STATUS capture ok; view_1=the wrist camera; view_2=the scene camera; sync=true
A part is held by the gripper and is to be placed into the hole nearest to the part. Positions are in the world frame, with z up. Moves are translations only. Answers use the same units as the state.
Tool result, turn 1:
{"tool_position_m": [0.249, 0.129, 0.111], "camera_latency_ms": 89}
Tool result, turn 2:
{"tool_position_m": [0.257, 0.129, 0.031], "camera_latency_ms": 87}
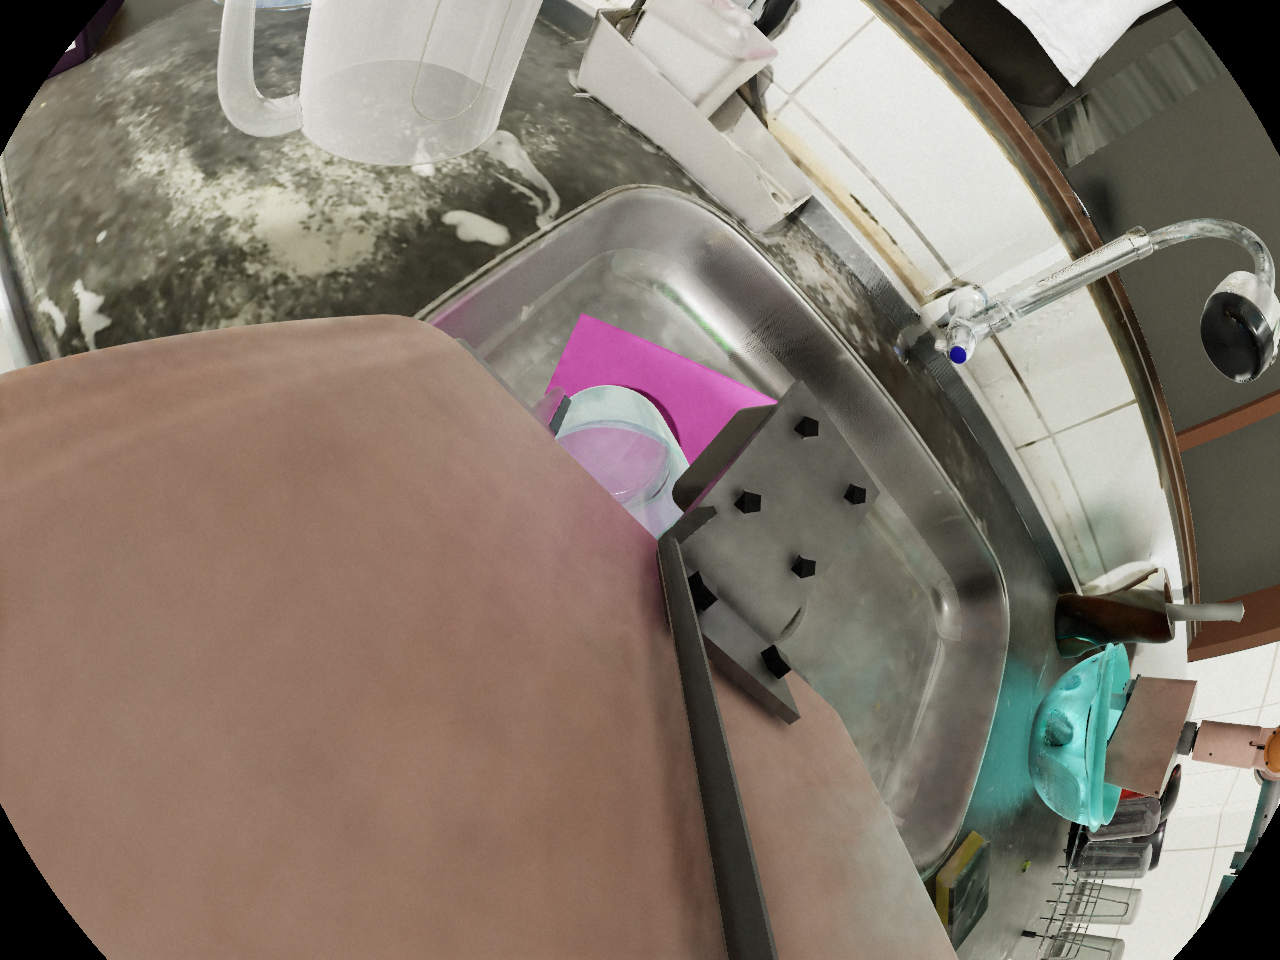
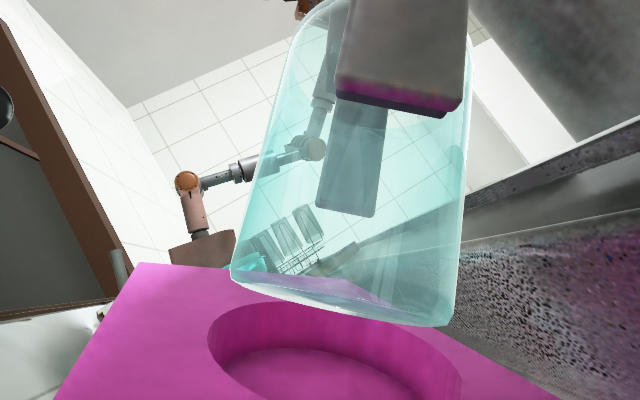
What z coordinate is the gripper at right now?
0.031
